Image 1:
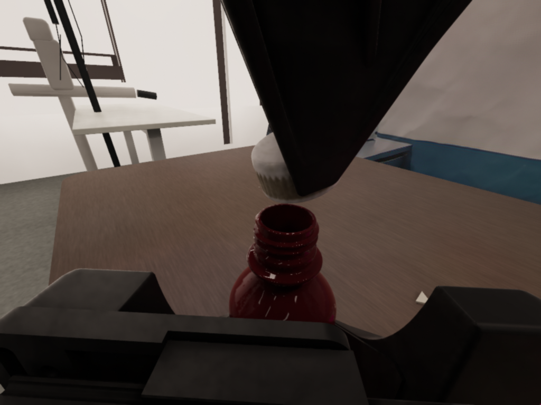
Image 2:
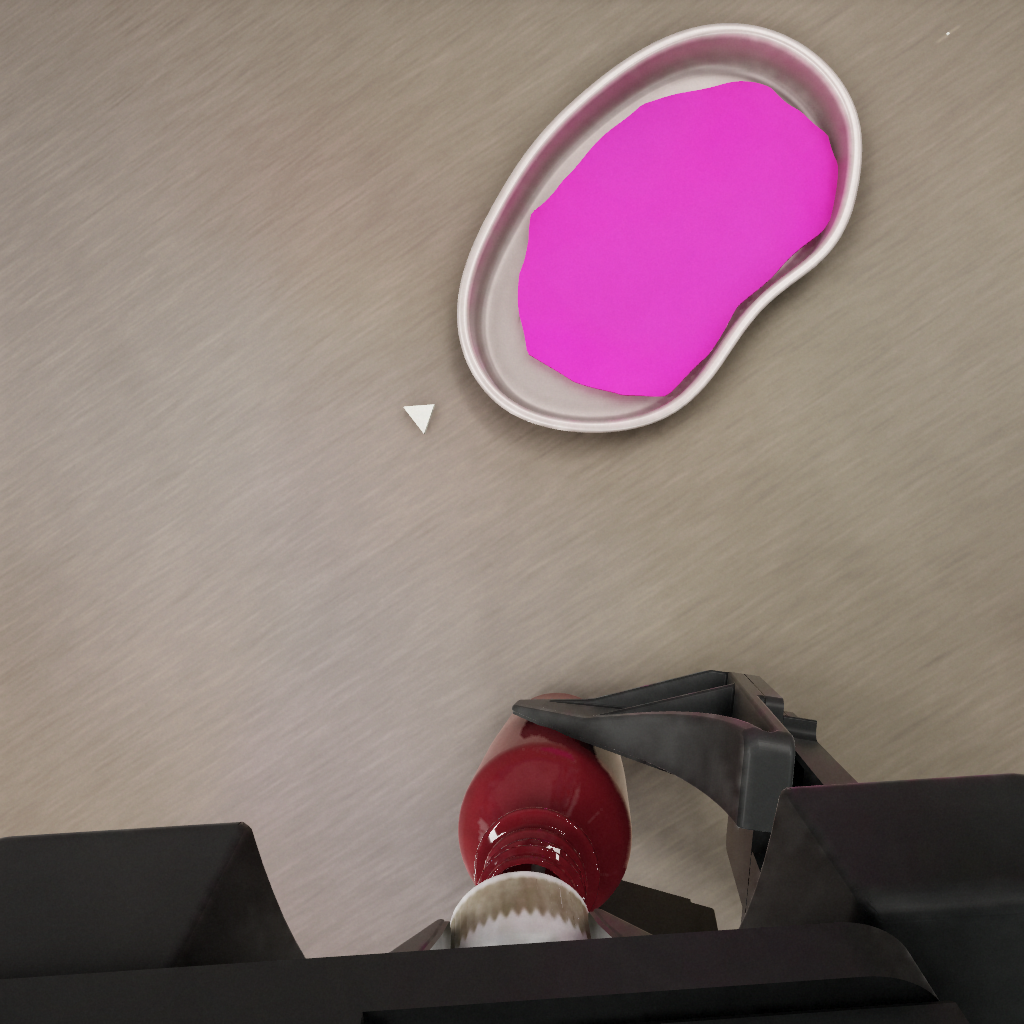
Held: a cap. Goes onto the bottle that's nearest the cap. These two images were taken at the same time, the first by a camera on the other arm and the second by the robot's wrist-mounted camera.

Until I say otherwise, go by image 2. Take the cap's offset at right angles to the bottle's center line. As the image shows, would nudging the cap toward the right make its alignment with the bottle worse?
No
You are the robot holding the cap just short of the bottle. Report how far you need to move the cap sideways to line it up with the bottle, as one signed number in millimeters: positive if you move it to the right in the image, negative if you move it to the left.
+1 mm
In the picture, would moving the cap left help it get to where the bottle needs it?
No
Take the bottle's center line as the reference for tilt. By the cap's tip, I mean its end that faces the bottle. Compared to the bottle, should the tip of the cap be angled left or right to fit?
Right.
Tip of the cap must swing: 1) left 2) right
2
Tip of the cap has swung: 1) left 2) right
1
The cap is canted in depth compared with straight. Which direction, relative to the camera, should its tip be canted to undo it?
Away from the camera
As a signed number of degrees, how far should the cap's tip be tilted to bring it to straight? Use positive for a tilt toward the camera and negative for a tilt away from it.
-17°
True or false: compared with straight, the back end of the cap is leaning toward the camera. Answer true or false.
false
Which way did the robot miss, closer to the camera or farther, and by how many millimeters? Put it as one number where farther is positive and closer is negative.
-4 mm
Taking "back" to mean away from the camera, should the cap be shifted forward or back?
back
